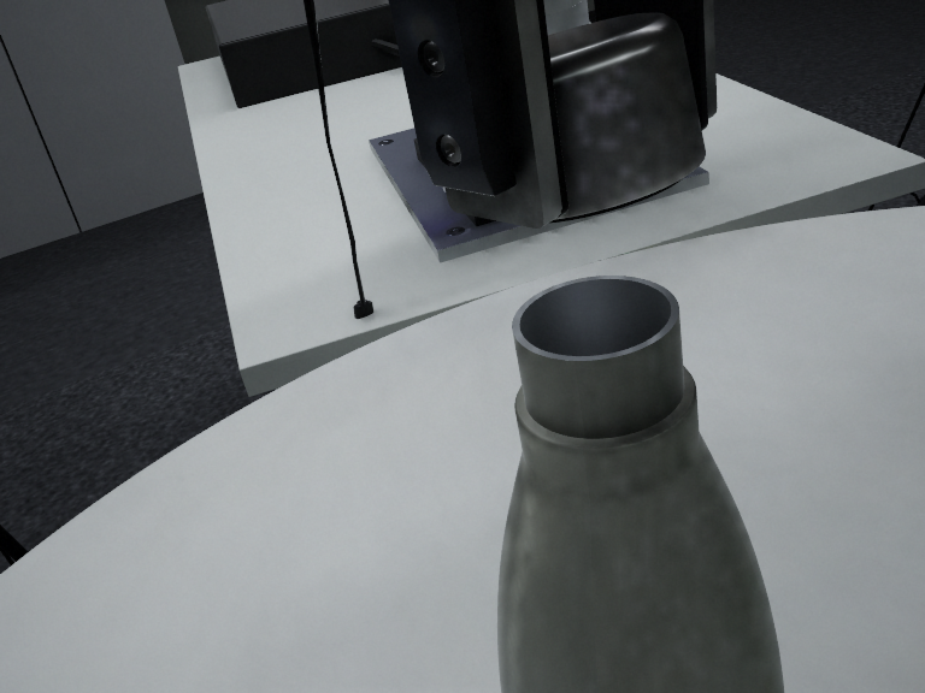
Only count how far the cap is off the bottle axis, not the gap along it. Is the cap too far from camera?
Yes
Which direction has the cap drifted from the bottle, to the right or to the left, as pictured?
It has drifted to the right.
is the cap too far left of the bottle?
no
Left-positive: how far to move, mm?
3.2 mm
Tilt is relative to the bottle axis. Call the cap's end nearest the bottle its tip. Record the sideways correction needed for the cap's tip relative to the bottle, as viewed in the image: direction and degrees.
Left, 7°
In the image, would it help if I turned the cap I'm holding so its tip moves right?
No
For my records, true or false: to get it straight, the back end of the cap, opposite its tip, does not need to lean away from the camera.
True
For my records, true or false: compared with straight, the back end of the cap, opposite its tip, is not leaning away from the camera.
False
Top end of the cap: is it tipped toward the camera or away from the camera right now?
away
